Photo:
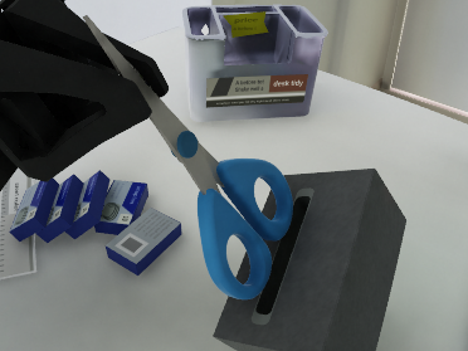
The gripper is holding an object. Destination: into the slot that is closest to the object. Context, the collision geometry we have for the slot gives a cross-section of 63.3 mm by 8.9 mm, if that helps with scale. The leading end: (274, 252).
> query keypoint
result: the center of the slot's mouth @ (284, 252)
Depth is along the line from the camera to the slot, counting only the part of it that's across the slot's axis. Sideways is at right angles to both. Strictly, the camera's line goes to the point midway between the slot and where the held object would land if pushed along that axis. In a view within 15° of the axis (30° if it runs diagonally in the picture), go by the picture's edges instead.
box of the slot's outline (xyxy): [257, 196, 309, 313]
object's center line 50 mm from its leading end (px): (216, 185)
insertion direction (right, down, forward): [0.48, 0.61, 0.64]
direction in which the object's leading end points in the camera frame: [0.41, 0.65, 0.64]
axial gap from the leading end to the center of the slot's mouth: 3.9 mm
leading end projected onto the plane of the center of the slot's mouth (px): (278, 256)

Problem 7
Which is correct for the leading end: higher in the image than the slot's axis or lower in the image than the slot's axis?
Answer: lower

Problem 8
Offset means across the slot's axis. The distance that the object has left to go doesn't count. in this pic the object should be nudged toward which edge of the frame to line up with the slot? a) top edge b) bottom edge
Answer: a

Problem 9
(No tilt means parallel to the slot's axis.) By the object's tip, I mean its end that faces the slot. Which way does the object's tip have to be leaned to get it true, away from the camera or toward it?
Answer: Toward

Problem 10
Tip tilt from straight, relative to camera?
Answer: 2° away from the camera.

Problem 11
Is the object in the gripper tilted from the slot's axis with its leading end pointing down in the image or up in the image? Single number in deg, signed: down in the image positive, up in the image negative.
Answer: +4

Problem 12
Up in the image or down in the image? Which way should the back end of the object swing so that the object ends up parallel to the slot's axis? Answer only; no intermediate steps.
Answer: down

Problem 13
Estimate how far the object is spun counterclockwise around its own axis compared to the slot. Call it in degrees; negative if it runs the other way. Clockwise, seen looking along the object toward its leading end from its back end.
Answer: 0
